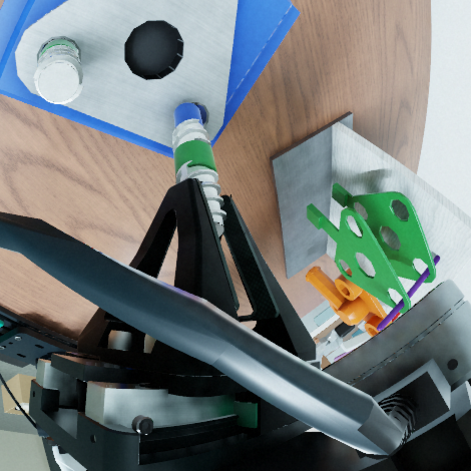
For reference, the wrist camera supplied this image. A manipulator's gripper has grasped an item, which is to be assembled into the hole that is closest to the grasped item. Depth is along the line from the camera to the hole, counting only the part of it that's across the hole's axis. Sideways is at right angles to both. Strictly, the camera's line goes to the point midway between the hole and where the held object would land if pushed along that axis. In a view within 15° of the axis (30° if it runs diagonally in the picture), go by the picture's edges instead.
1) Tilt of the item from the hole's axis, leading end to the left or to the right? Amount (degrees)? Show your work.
Leading end at (186, 111)
50 mm back along its center line: (195, 170)
If it were straight, that would be at (225, 150)
The difference has a component of 35.4 px to the left
At about 2.08 px/mm, that's 35.4 / 2.08 = 17.0 mm
Its back end leans asin(17.0 / 50) = 20° that way, so its leading end points to the right
Final answer: 20° right
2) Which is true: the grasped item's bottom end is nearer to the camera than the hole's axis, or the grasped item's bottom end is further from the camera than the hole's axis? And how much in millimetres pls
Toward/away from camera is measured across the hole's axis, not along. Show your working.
Leading end at (186, 111), hole at (192, 119)
Gap along the axis ≈ 4.1 mm
Pushed straight in, it lands at (184, 108)
Its miss has a component of 13.5 px nearer to the camera
Scale that way ≈ 1.35 px/mm
Offset = 13.5 / 1.35 = 10.0 mm
Final answer: 10.0 mm nearer
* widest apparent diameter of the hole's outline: 35 px
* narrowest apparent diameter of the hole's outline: 29 px
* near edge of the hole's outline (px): (181, 108)
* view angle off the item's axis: 35°
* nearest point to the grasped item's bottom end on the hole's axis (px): (194, 122)
